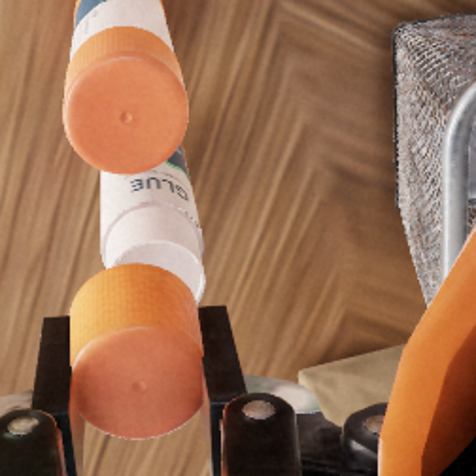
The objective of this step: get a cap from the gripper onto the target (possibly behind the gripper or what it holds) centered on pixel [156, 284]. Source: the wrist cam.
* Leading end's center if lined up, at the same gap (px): [162, 346]
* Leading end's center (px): [134, 320]
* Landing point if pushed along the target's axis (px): [130, 259]

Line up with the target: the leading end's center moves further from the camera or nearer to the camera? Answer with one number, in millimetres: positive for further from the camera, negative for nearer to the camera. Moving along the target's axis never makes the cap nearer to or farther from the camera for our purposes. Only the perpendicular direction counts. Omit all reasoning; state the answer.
7.3
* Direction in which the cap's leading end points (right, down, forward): [-0.01, -0.52, 0.85]

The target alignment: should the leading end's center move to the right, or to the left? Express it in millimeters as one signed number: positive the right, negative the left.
5.6

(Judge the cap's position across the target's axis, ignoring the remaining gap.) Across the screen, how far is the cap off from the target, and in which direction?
5.6 mm to the left
